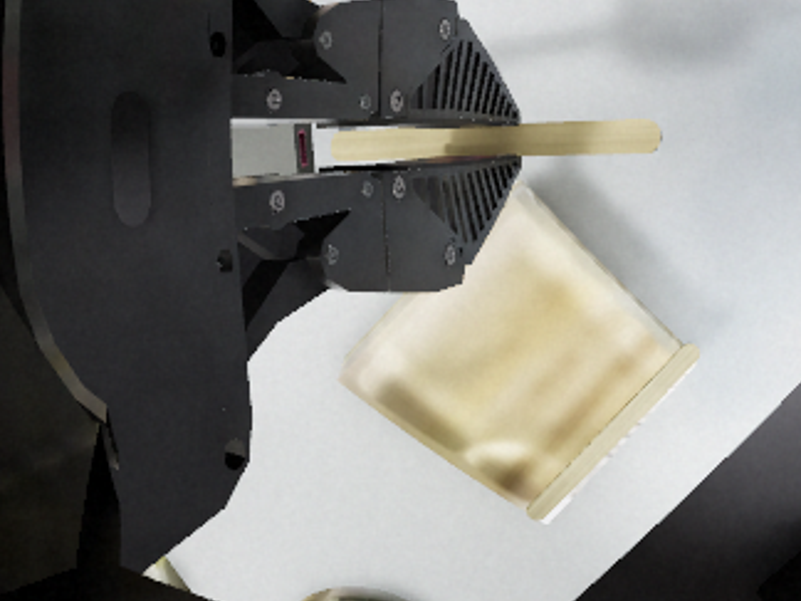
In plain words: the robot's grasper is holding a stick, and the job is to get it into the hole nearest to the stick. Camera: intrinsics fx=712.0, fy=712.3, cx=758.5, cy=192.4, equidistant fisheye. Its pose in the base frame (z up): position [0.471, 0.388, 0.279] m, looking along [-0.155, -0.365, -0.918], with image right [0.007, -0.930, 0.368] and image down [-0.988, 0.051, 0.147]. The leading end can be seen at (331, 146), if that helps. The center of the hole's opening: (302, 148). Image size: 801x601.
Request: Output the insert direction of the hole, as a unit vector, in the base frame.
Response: [-0.03, 0.87, -0.49]
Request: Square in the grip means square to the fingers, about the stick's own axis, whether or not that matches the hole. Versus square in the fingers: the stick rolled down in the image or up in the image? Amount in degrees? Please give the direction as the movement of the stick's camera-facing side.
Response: Can't tell exactly from this view: somewhere between 24° up and 7° down. I'd look again from closer, or from another side.
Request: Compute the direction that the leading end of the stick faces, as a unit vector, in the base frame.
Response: [-0.02, 0.91, -0.41]
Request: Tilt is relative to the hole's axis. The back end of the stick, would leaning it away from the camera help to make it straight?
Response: No
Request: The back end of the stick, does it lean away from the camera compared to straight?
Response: Yes
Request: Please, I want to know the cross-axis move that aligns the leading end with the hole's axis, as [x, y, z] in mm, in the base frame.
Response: [0.0, 0.0, 0.1]
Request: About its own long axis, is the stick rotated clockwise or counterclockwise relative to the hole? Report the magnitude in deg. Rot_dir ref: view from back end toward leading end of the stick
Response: Unclear from this view: somewhere between 20° clockwise and 11° counterclockwise. A closer look or another angle would help.
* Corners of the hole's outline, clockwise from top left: (299, 133), (304, 132), (306, 163), (301, 164)
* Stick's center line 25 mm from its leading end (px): (394, 144)
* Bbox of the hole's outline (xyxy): [299, 132, 306, 164]
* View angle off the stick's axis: 53°
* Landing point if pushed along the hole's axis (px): (303, 148)
